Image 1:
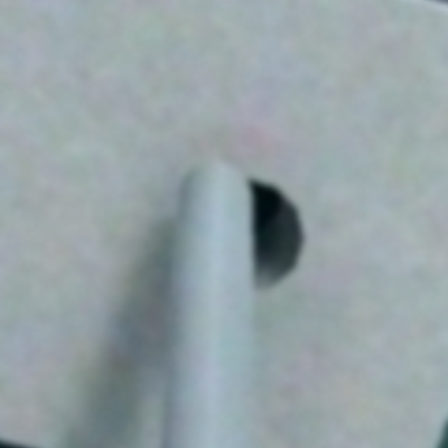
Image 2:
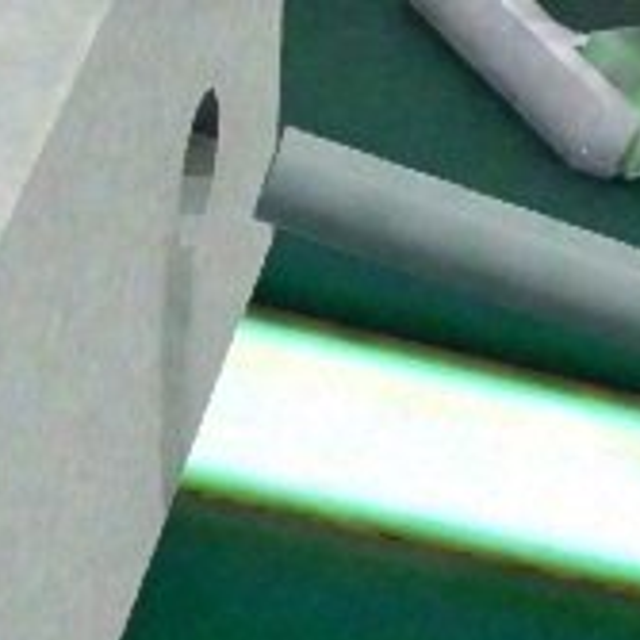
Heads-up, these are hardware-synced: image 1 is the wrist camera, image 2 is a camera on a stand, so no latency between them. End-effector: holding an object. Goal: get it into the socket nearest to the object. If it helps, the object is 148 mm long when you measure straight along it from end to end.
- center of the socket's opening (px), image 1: x=244, y=236
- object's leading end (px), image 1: x=214, y=193
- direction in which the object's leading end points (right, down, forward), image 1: [0.06, -0.65, 0.75]
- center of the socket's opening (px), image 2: x=198, y=169
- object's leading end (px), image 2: x=269, y=172
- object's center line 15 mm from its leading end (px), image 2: x=454, y=236
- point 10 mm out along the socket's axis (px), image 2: x=321, y=186
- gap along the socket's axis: 7 mm
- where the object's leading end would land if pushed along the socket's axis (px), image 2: x=182, y=160
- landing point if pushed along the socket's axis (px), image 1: x=213, y=181

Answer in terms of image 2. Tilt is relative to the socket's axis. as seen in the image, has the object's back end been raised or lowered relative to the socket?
it's been lowered.

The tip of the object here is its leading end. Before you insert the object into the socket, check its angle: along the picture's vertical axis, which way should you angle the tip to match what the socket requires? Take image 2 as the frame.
Down

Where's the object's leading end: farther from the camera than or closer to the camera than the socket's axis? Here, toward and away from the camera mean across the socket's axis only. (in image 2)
closer

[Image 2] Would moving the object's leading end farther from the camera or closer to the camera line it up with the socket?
farther

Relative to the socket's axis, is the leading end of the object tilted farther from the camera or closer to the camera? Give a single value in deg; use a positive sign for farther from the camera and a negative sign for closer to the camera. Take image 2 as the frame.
-14

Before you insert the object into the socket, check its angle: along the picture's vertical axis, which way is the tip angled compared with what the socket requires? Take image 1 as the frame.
Up

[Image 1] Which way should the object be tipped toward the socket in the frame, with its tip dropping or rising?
dropping
